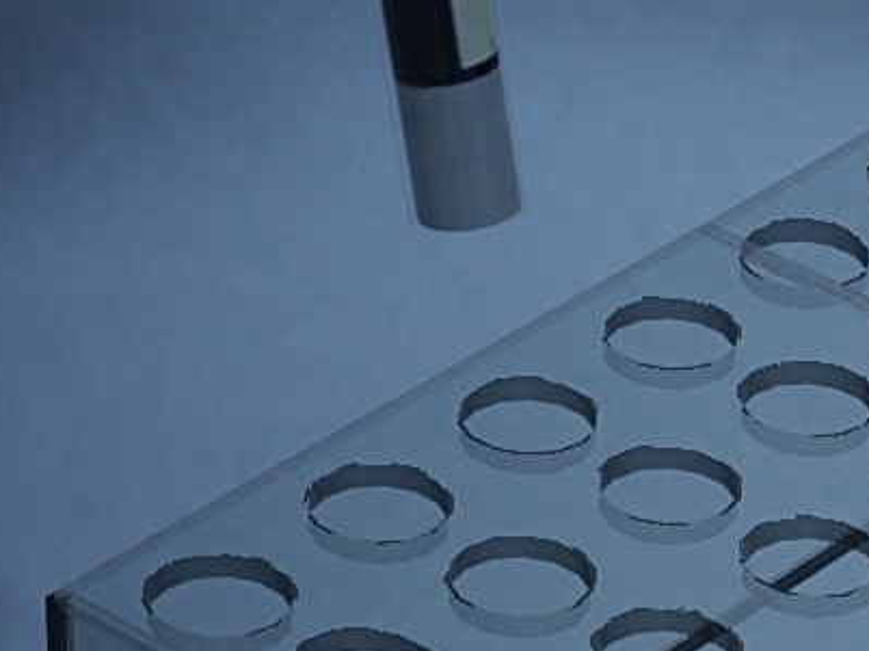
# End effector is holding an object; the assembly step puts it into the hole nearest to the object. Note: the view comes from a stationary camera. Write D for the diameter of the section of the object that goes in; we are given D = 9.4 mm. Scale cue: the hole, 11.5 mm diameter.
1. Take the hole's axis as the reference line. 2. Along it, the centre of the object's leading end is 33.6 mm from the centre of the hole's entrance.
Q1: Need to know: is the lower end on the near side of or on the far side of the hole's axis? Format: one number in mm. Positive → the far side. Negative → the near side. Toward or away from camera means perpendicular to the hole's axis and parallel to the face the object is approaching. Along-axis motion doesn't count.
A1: 1
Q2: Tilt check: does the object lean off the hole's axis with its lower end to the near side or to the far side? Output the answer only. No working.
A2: near side
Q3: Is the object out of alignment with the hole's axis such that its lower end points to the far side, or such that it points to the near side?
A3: near side
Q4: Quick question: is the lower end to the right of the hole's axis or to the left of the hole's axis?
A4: left
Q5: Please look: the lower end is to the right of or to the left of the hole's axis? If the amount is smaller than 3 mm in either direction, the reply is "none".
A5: left
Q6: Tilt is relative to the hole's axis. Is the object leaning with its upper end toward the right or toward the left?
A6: Its upper end is leaning toward the left.
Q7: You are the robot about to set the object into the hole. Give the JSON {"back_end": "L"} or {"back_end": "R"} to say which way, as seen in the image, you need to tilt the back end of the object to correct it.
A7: {"back_end": "R"}
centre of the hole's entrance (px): (520, 576)
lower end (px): (469, 210)
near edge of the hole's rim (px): (520, 618)
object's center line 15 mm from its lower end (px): (439, 28)
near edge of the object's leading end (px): (467, 234)
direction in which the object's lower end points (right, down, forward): [0.10, 0.87, 0.48]
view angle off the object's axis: 68°
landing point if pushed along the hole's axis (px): (465, 567)
